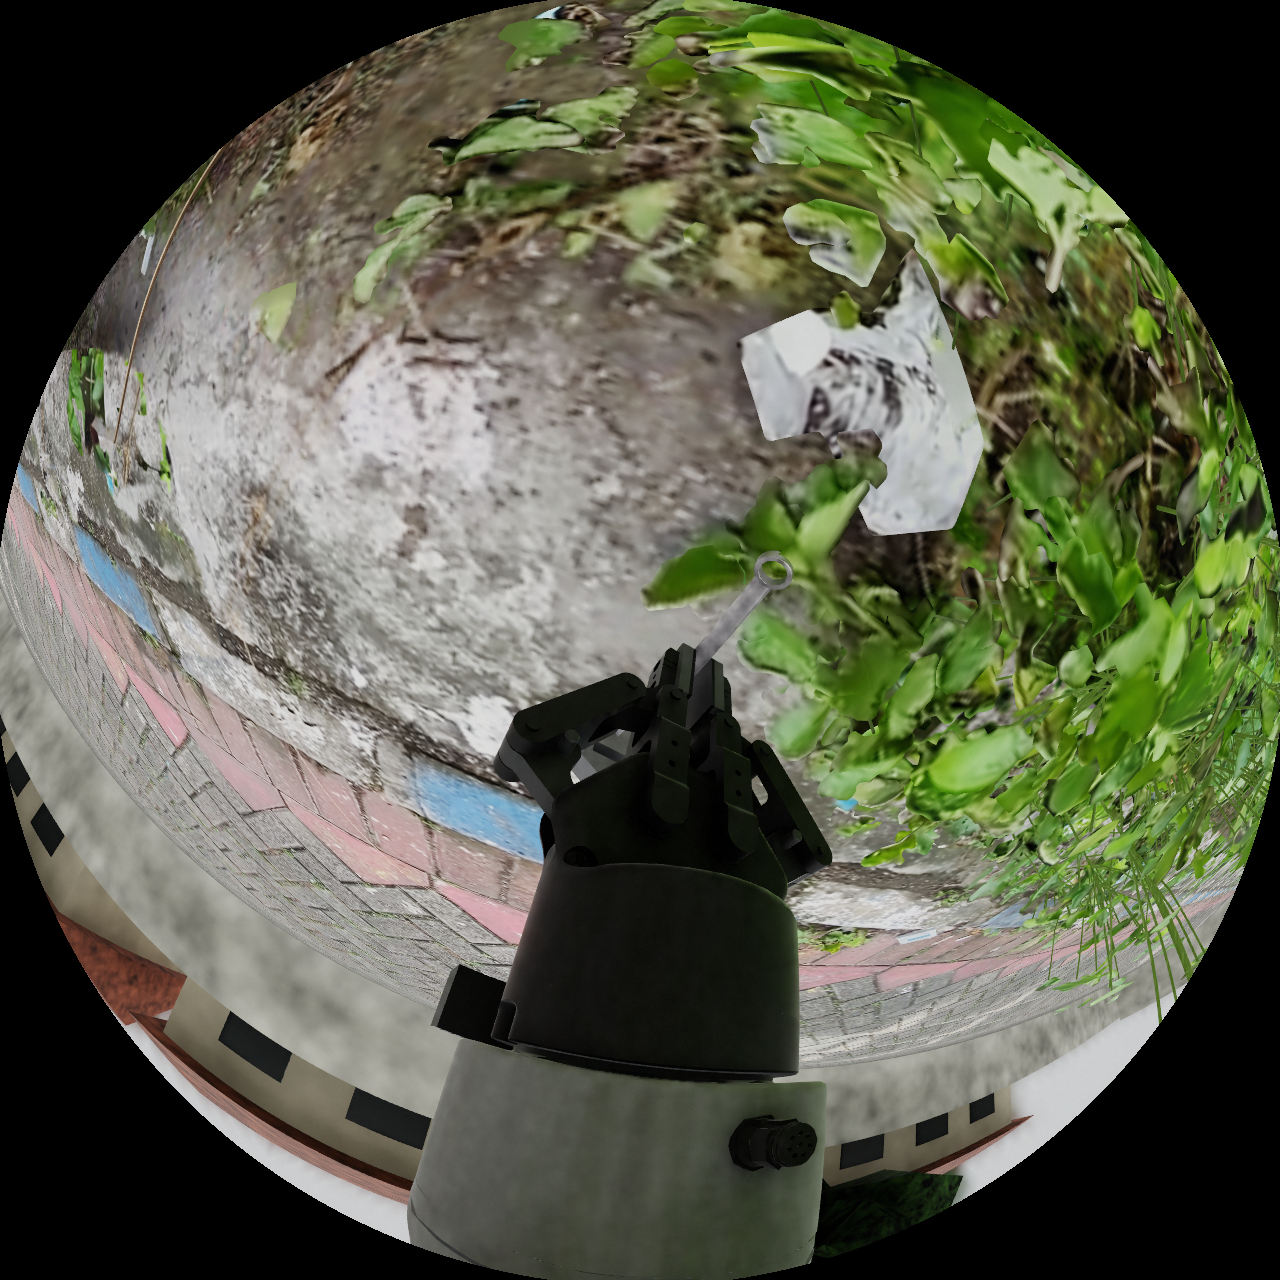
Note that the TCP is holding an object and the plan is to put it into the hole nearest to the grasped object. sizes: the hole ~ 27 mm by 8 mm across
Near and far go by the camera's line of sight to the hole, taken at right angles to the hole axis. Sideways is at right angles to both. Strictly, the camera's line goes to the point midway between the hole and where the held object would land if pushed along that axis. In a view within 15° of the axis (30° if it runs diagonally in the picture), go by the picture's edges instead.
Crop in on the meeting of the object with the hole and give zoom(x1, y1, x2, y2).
zoom(560, 710, 660, 810)
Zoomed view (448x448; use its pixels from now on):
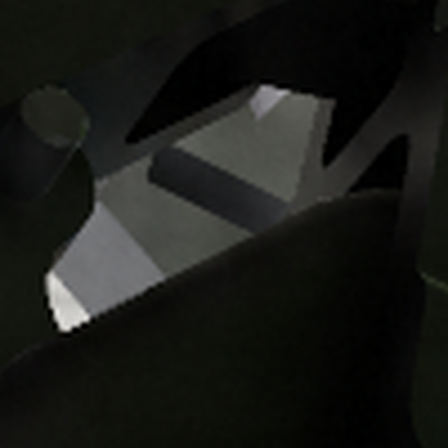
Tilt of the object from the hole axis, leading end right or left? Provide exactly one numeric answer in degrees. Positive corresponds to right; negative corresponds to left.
0
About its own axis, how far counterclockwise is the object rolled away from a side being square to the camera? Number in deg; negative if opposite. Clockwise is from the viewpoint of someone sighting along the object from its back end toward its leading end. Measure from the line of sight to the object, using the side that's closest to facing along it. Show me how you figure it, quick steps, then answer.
Across its leading end, its midline runs from (251, 104) to (342, 165)
Square to the camera, that would run from (256, 98) to (338, 172)
So it's rolled about 10° counterclockwise
So: 10
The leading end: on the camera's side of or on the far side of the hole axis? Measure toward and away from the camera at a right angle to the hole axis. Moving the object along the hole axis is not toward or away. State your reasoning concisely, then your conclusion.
Leading end at (297, 135), hole at (237, 201)
Gap along the axis ≈ 15.1 mm
Pushed straight in, it lands at (245, 192)
Its miss has a component of 11.8 px away from the camera
Scale that way ≈ 5.25 px/mm
Offset = 11.8 / 5.25 = 2.2 mm
So: Far side
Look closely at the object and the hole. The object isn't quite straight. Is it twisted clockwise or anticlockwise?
clockwise
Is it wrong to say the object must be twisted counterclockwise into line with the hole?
No
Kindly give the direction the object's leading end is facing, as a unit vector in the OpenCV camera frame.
[-0.45, 0.64, 0.63]
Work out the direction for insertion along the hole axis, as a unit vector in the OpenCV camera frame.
[-0.50, 0.67, 0.55]
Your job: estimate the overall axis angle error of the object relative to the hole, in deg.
5
